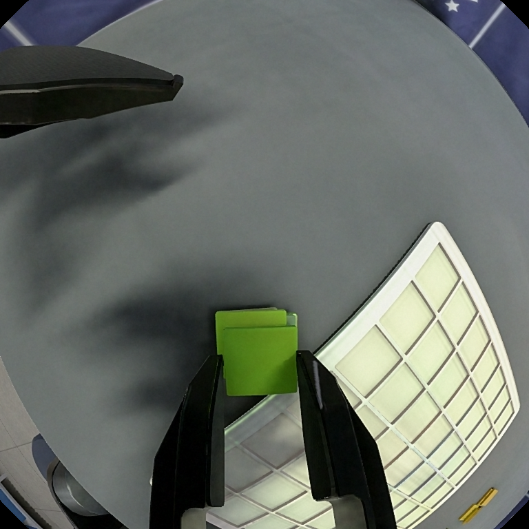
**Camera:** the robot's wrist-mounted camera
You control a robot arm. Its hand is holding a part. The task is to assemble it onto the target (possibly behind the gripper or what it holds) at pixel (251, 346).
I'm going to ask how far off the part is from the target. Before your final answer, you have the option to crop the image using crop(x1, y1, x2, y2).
crop(190, 280, 350, 440)
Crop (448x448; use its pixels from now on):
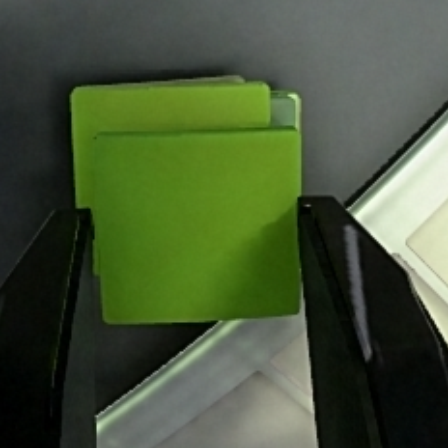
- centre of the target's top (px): (173, 184)
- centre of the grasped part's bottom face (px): (198, 224)
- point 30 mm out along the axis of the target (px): (179, 268)
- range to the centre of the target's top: 9.4 cm
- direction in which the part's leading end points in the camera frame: [-0.07, 0.06, 1.00]
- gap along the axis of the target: 1.7 mm
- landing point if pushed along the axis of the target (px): (197, 220)

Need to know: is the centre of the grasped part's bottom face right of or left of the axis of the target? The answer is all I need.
right

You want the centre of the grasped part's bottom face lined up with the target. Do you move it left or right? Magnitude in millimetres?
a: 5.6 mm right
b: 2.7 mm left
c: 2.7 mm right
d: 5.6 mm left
b

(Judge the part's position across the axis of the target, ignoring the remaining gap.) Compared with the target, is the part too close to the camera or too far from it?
Too far

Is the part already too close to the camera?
No

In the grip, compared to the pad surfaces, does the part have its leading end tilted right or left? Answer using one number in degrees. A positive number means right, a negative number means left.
0

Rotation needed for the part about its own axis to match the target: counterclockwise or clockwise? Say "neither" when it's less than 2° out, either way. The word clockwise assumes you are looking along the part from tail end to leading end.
neither
